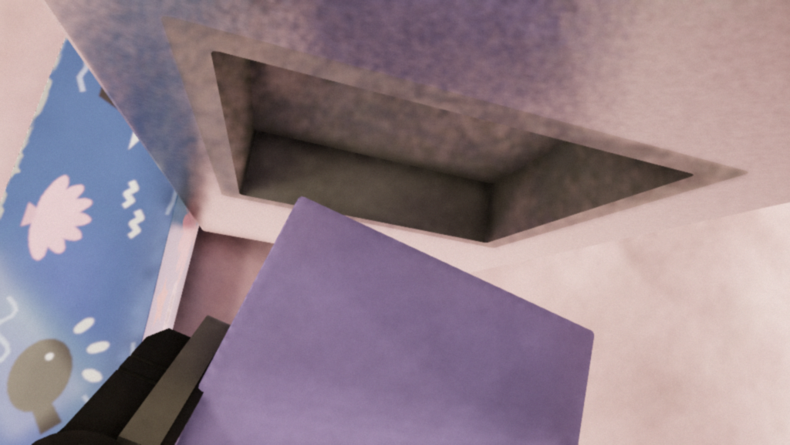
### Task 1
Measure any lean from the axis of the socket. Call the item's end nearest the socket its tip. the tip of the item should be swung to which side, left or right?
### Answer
left
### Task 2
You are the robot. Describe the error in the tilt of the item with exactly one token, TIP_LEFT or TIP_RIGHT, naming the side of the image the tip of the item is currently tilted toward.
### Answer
TIP_RIGHT
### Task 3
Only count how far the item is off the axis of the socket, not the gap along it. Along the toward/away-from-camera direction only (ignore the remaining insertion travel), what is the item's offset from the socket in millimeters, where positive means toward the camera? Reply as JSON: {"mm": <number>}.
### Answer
{"mm": -31.0}
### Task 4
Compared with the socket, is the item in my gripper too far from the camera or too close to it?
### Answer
It's too far from the camera.
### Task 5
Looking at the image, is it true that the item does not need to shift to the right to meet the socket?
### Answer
Yes
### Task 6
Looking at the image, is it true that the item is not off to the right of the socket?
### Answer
No
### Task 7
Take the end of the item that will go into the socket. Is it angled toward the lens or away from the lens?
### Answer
Away from the lens
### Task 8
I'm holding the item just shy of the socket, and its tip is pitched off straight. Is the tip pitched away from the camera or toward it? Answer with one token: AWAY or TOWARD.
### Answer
AWAY
